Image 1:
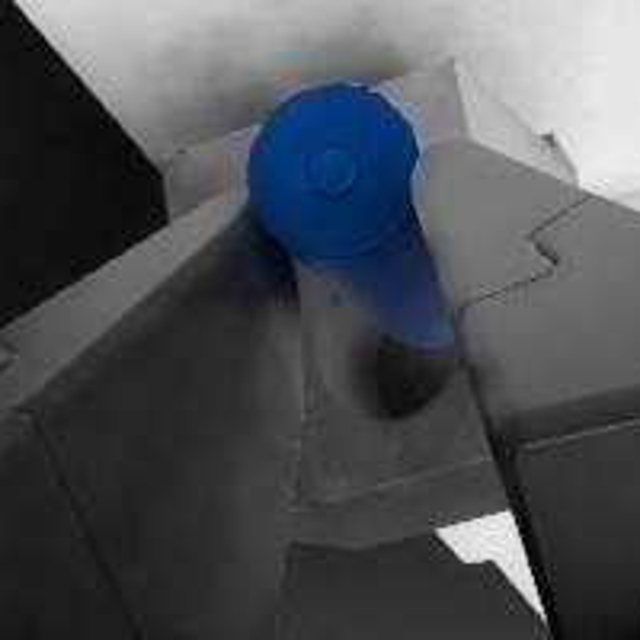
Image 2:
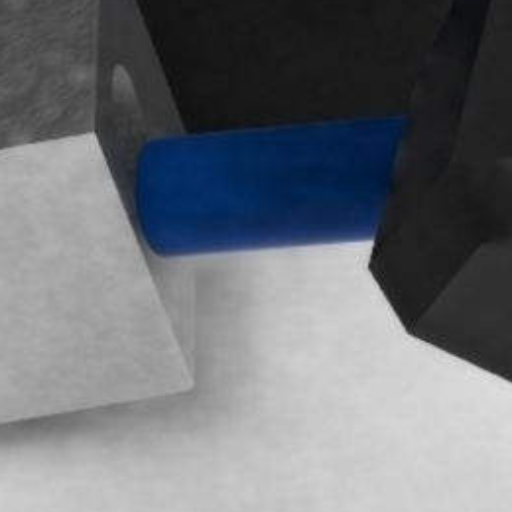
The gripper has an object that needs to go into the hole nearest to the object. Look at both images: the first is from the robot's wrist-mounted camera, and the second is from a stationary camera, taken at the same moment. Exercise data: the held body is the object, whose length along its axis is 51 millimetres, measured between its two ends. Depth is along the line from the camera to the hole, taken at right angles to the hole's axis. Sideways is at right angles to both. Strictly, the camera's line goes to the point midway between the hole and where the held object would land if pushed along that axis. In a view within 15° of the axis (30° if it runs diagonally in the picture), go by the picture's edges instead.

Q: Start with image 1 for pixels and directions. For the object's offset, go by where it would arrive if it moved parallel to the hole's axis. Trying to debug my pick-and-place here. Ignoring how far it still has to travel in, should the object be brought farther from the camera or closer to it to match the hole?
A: Farther
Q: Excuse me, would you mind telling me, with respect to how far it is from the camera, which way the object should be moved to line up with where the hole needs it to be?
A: Farther from the camera
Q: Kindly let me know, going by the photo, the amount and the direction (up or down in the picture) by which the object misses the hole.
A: Up, 7.6 mm
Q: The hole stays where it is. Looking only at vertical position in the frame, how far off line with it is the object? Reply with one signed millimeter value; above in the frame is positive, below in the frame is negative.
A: +7.6 mm
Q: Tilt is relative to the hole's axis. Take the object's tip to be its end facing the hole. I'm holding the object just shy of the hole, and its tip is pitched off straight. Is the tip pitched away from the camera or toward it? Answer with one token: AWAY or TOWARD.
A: AWAY
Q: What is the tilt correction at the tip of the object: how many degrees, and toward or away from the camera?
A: 11.2° toward the camera
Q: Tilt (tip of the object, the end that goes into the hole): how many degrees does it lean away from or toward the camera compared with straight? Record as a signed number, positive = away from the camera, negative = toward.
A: 11.2°
